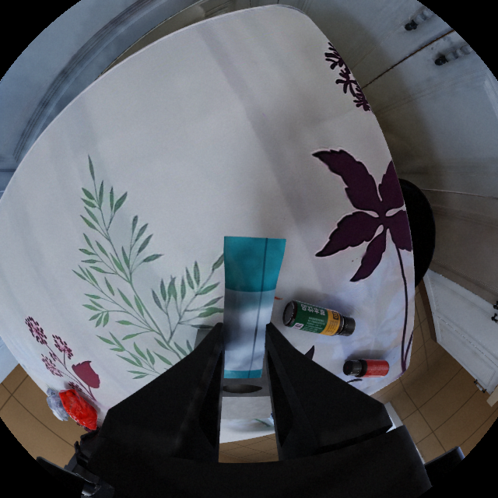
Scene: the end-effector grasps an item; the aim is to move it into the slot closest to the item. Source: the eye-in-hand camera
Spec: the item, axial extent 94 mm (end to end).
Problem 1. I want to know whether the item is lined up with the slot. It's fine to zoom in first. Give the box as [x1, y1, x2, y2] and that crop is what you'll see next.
[160, 190, 390, 420]
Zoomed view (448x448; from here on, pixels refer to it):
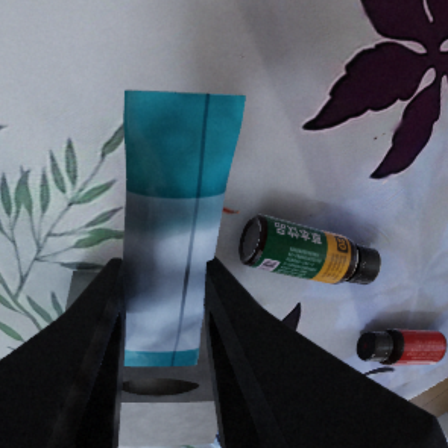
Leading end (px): (158, 365)
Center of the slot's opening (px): (157, 386)
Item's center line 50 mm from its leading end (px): (170, 257)
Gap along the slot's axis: 17 mm
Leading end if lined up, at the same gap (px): (160, 359)
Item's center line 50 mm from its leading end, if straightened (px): (169, 247)

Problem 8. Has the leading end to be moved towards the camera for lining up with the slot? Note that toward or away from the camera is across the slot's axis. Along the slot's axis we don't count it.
No

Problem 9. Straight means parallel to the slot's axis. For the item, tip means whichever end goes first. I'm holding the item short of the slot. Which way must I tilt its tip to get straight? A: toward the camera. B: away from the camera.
A

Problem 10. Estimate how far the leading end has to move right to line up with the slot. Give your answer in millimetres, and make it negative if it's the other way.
1

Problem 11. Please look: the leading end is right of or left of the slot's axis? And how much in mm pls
Left, 1 mm
